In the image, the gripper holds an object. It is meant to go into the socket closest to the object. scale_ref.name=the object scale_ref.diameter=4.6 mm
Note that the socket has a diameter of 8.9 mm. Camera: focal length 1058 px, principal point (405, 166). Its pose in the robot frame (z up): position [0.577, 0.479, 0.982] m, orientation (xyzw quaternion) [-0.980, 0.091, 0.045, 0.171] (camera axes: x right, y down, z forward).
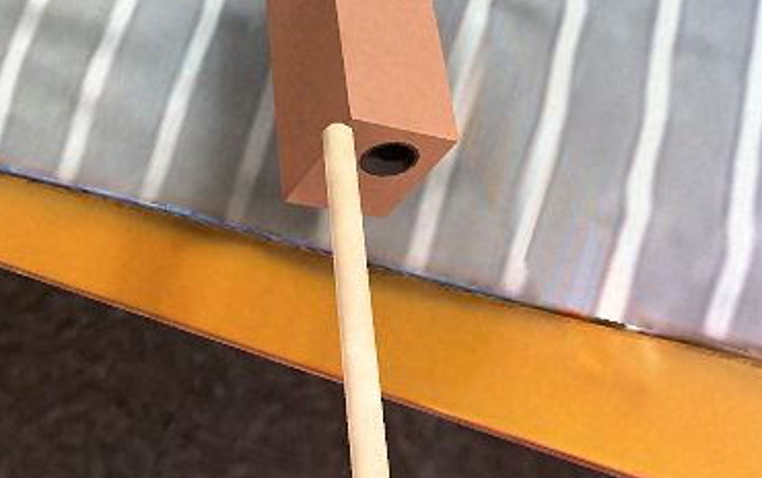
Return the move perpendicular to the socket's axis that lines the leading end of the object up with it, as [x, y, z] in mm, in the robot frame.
[5.9, -3.5, -15.9]
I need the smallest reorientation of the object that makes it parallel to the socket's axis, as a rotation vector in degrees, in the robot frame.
[1, 0, 1]
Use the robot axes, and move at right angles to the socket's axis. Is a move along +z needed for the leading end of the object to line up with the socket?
No
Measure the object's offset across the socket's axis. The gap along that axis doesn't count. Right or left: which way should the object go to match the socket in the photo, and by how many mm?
Right, 8 mm
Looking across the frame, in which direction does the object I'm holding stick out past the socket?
To the left.
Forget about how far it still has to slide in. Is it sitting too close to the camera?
Yes
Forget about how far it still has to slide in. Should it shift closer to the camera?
No
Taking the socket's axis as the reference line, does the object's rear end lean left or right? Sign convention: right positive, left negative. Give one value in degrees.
-1.1
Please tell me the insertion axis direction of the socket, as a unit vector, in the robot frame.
[0.00, 0.98, -0.21]
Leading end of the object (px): (337, 127)
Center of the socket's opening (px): (389, 159)
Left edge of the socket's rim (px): (363, 163)
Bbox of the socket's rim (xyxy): [363, 144, 415, 174]
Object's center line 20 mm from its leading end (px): (347, 240)
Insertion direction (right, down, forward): [-0.13, -0.83, 0.54]
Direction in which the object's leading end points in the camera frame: [-0.11, -0.83, 0.55]
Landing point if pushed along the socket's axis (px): (335, 112)
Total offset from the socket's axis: 17 mm
